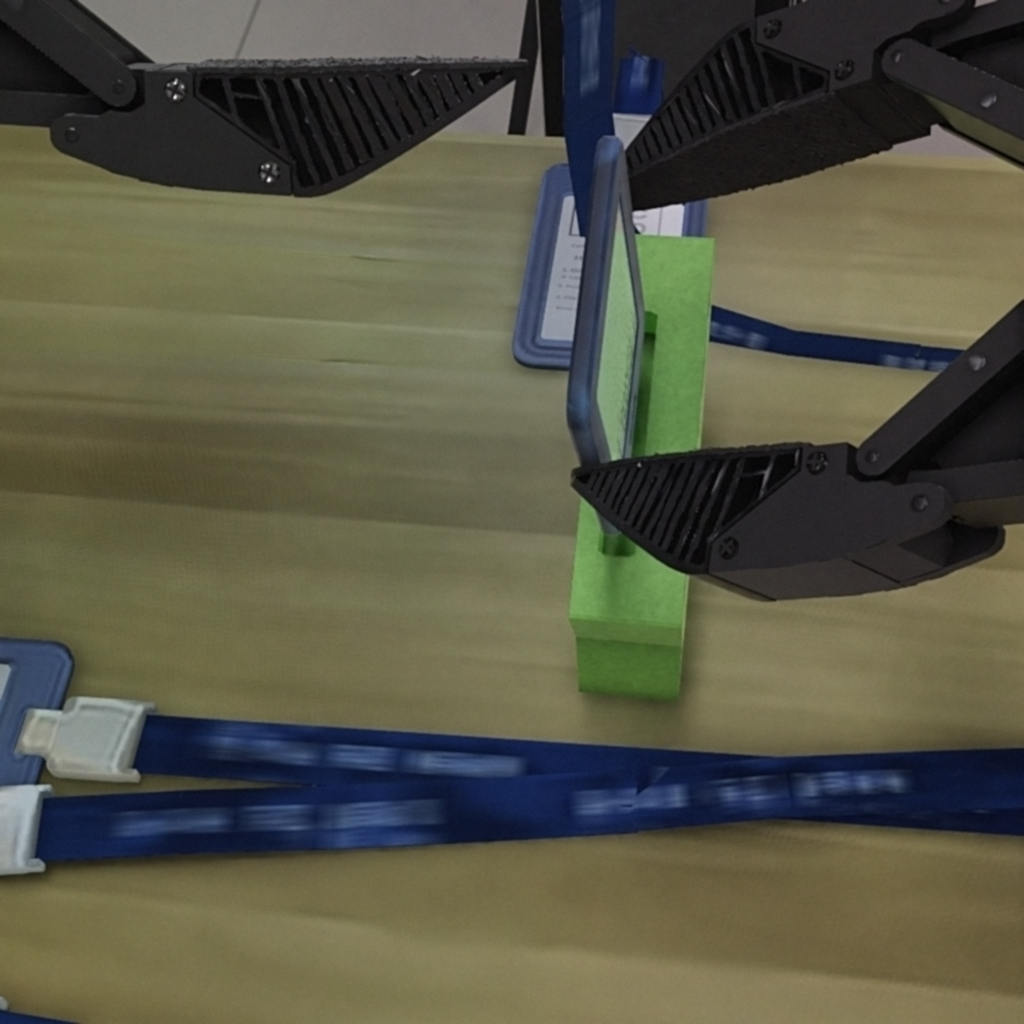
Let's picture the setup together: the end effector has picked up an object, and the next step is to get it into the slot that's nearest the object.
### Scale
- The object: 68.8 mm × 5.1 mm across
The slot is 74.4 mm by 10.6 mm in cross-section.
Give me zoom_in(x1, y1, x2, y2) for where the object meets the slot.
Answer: zoom_in(420, 250, 870, 700)
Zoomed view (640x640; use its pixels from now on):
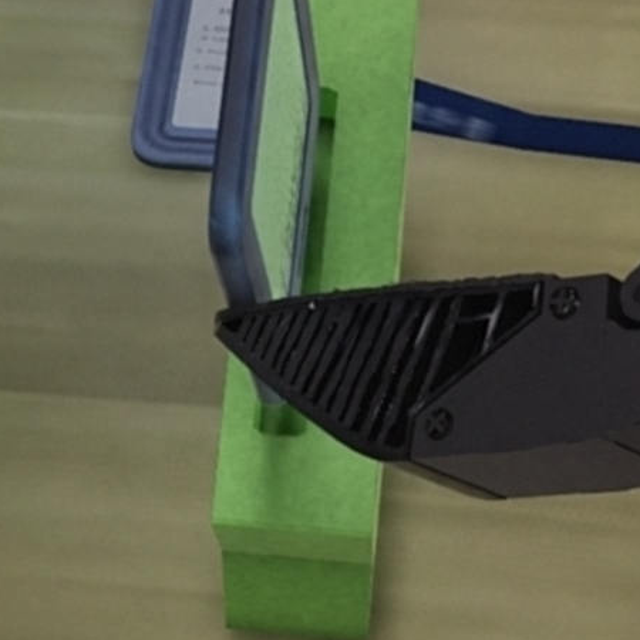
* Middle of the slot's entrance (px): (296,256)
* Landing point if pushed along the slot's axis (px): (292,255)
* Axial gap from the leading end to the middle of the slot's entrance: 3.0 mm
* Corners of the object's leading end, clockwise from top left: (295,111), (319,112), (289,396), (264,394)

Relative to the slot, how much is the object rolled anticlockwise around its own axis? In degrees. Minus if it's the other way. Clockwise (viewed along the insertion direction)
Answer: -1
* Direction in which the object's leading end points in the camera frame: [0.14, 0.25, 0.96]
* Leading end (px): (292,251)
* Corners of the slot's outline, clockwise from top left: (287,84), (338,87), (305,437), (252,432)

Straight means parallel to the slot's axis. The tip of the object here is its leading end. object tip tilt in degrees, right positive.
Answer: 2
